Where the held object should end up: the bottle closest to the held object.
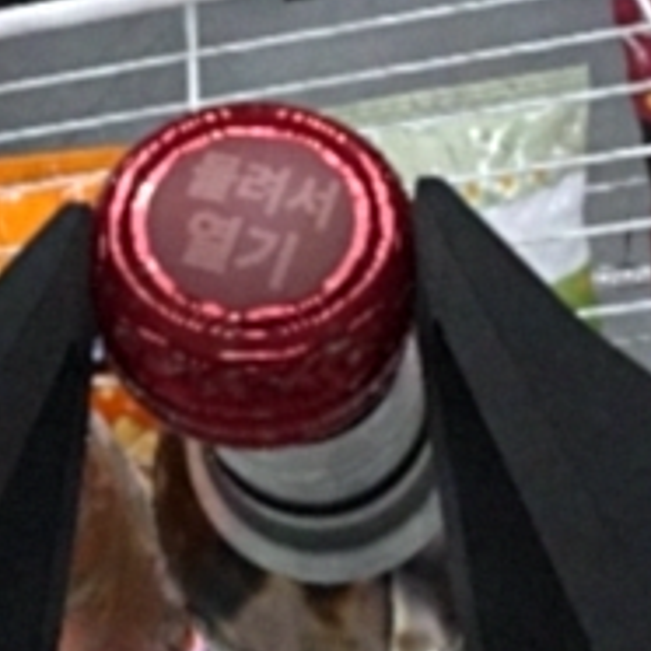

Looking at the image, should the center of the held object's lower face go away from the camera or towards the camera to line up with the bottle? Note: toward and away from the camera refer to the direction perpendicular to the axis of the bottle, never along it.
away
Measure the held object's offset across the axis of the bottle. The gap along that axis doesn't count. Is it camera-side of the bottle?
Yes.
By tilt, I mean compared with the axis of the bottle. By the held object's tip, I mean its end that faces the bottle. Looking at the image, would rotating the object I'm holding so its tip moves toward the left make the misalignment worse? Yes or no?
Yes
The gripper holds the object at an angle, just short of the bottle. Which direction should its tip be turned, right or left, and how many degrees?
Right, 9 degrees
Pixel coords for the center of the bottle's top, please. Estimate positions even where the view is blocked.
(298, 338)
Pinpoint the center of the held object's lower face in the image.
(255, 297)
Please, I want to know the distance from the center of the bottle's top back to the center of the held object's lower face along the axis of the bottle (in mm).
21.5
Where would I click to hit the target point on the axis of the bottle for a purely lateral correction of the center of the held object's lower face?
(271, 256)
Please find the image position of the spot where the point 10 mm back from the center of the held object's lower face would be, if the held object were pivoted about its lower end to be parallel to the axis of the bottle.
(239, 253)
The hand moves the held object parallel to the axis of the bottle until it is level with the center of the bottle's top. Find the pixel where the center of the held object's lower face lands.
(284, 376)
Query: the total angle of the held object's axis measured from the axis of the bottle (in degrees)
10
